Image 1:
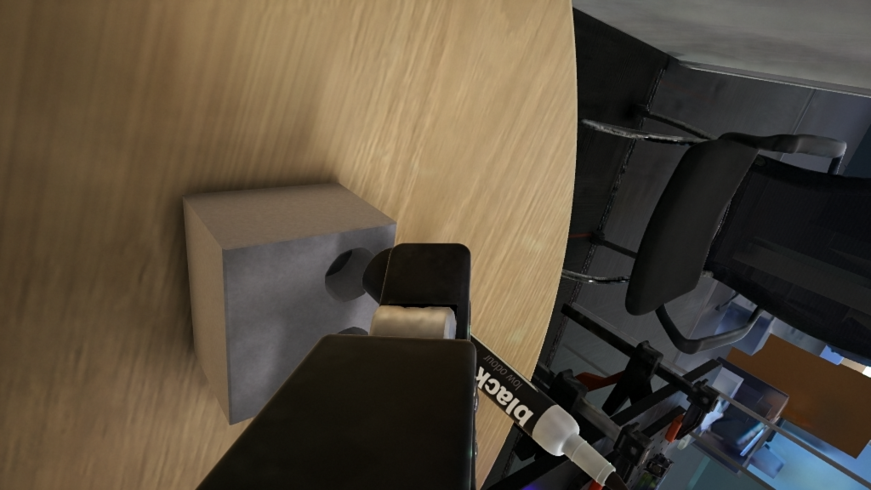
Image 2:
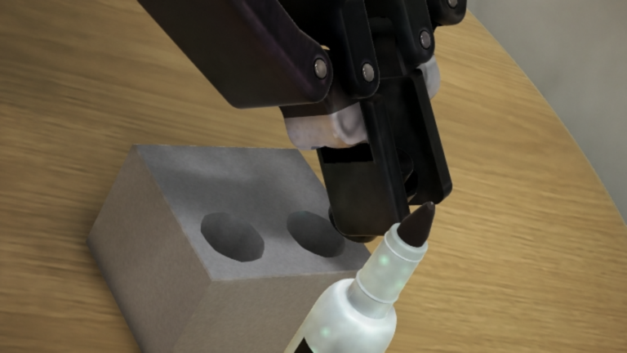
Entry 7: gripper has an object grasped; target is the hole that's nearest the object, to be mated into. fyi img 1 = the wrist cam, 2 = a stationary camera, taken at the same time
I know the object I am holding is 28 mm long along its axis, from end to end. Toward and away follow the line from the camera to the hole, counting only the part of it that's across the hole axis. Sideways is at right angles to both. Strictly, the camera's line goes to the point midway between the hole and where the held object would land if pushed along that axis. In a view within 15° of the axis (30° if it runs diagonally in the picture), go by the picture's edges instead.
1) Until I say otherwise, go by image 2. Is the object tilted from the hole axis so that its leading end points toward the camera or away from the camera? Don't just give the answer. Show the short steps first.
If it were straight, the object would be seen about 58° from end-on
It's seen about 48° from end-on
Its back end leans 58 - 48 = 10° toward the camera, so its leading end points away from the camera
Answer: Away
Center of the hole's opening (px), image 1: [352, 275]
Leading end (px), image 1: [382, 270]
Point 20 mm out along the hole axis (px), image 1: [387, 307]
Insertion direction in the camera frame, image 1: [-0.62, -0.41, 0.67]
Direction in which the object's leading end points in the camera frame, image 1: [-0.70, -0.49, 0.52]
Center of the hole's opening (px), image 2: [316, 233]
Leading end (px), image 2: [353, 220]
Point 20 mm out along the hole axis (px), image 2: [347, 183]
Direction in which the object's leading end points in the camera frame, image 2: [-0.42, 0.62, 0.66]
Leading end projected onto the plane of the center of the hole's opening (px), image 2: [338, 244]
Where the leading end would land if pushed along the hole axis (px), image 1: [366, 256]
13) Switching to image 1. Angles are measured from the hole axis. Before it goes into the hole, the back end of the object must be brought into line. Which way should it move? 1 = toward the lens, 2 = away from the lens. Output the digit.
1
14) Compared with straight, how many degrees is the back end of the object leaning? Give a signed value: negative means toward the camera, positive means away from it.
+11°
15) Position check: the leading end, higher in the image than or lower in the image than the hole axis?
Higher
